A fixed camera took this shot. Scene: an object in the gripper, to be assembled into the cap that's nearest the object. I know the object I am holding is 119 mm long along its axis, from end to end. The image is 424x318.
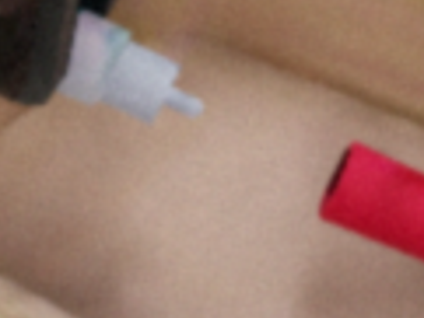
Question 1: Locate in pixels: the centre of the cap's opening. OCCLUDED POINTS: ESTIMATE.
(335, 178)
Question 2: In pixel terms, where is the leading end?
(202, 112)
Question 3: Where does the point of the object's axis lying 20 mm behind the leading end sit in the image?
(103, 64)
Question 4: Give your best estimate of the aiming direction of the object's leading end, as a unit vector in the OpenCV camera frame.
[0.88, 0.45, 0.14]
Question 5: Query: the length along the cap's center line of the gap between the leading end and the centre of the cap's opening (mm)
28.2 mm
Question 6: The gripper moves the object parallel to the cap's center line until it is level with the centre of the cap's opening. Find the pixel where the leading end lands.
(338, 174)
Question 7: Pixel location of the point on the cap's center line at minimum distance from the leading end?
(200, 117)
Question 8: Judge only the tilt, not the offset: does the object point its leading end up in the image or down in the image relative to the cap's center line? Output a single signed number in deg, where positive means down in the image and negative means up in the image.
1
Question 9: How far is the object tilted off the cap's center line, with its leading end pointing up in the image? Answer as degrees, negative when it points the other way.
-1
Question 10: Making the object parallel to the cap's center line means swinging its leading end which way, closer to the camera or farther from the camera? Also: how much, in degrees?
closer, 2°
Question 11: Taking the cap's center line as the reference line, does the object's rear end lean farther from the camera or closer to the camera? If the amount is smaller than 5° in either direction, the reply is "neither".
neither
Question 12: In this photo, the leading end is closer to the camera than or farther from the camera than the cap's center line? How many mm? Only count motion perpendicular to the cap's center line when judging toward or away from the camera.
Can't tell exactly from this view: somewhere between 11.0 mm closer and 10.0 mm farther. A closer look or another angle would help.
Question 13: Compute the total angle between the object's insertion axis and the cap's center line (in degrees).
2°
